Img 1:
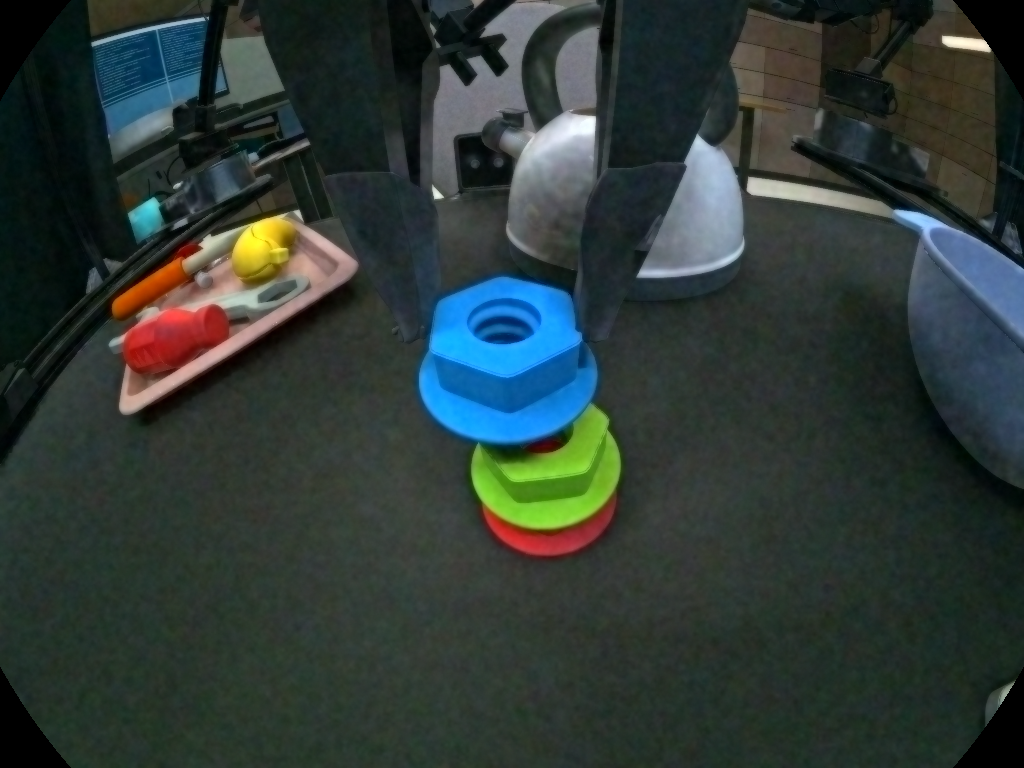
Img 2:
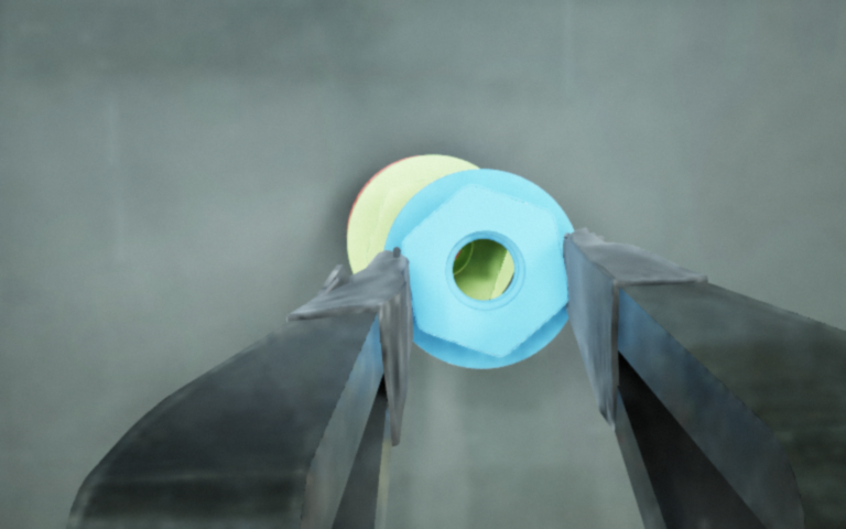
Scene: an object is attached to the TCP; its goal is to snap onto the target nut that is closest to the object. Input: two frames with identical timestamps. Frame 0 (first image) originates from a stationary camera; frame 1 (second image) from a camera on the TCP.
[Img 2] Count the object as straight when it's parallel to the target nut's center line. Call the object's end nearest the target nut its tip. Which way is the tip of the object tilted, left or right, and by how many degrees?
Right, 4.5 degrees
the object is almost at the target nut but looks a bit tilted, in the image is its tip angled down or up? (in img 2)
its tip is angled down.
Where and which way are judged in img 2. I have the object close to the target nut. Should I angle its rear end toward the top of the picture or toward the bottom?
Bottom
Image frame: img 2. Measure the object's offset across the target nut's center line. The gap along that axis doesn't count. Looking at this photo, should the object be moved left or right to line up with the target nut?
It should be moved left.
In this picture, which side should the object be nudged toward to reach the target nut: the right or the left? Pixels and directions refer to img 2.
It should be nudged toward the left.
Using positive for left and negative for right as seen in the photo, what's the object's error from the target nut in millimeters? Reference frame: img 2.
-6.3 mm
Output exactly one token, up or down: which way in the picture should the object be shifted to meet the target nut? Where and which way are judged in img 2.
up
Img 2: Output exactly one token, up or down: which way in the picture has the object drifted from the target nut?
down
